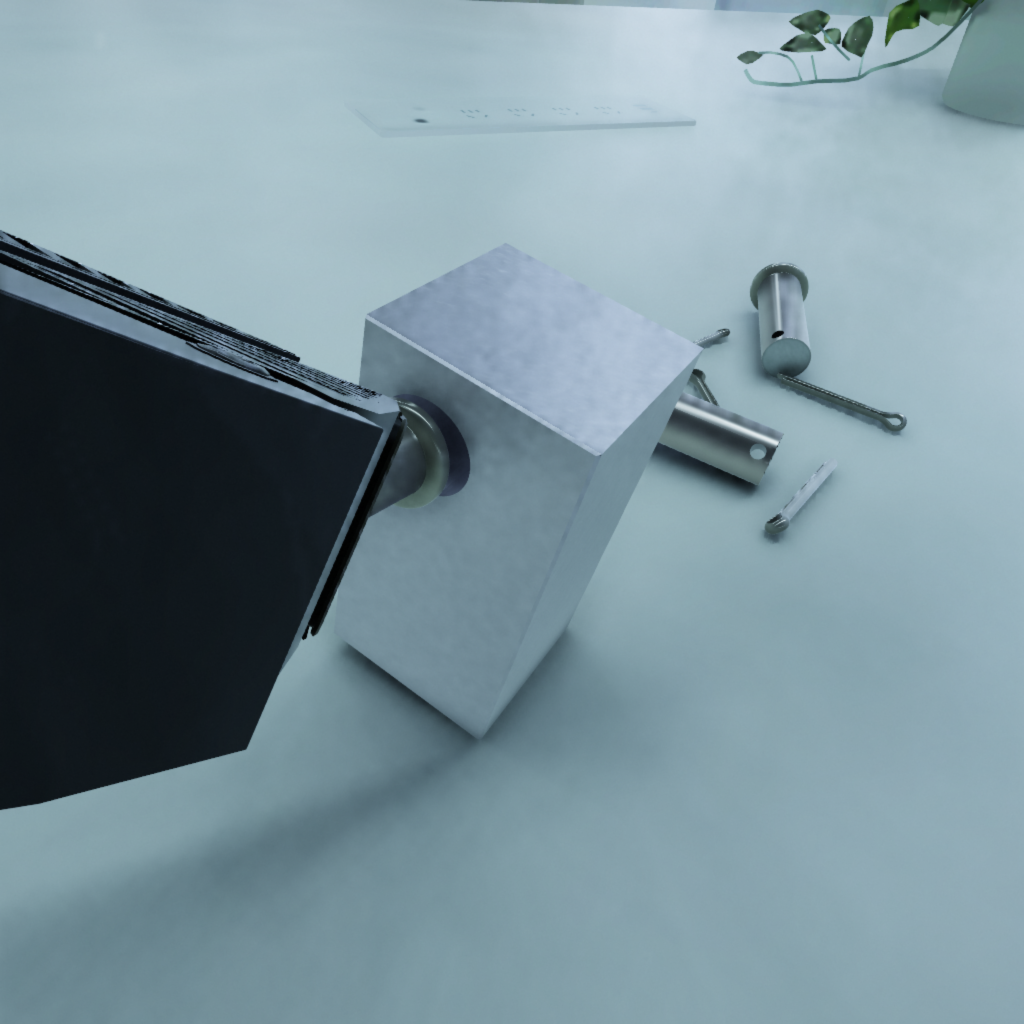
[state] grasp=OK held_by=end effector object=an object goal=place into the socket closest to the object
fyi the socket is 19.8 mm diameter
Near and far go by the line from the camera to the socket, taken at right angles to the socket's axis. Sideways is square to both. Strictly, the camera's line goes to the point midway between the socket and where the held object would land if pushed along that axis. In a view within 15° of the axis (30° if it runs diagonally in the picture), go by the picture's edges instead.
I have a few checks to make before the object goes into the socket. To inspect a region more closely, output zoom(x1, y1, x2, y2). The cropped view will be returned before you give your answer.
zoom(280, 310, 510, 540)
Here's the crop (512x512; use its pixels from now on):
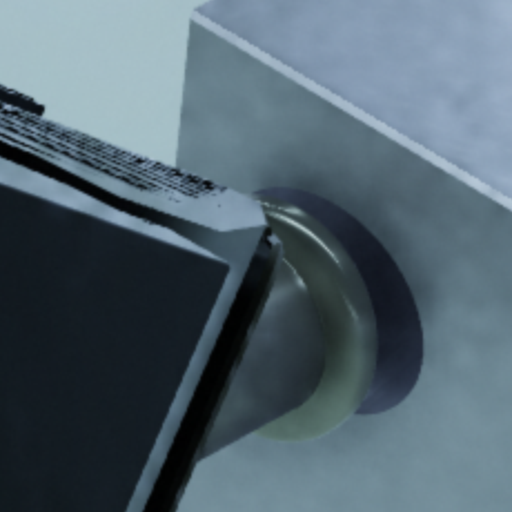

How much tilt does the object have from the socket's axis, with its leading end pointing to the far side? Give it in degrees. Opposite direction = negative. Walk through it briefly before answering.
Leading end at (278, 315)
10 mm back along its center line: (189, 357)
If it were straight, that would be at (190, 380)
The difference has a component of 11.3 px to the near side
At about 8.26 px/mm, that's 11.3 / 8.26 = 1.4 mm
Its tail end leans asin(1.4 / 10) = 8° that way, so its leading end points to the far side
Final answer: 8

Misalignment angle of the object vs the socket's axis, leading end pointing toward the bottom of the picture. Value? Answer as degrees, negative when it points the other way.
8

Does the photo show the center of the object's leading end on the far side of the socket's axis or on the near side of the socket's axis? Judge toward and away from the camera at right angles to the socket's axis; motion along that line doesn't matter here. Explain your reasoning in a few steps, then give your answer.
Leading end at (278, 315), socket at (318, 304)
Gap along the axis ≈ 4.8 mm
Pushed straight in, it lands at (318, 286)
Its miss has a component of 10.9 px to the near side
Scale that way ≈ 8.38 px/mm
Offset = 10.9 / 8.38 = 1.3 mm
Final answer: near side

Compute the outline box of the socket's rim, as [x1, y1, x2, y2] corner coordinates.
[219, 187, 423, 414]

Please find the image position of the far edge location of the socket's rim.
(255, 351)

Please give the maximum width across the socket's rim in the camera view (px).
257

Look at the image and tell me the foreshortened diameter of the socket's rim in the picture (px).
164

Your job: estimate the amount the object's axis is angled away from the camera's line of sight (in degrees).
44

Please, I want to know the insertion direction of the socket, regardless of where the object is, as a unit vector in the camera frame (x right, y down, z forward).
[0.53, -0.52, 0.67]

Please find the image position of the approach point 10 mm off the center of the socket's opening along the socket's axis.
(235, 367)

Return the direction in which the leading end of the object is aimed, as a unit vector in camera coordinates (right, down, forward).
[0.52, -0.36, 0.78]
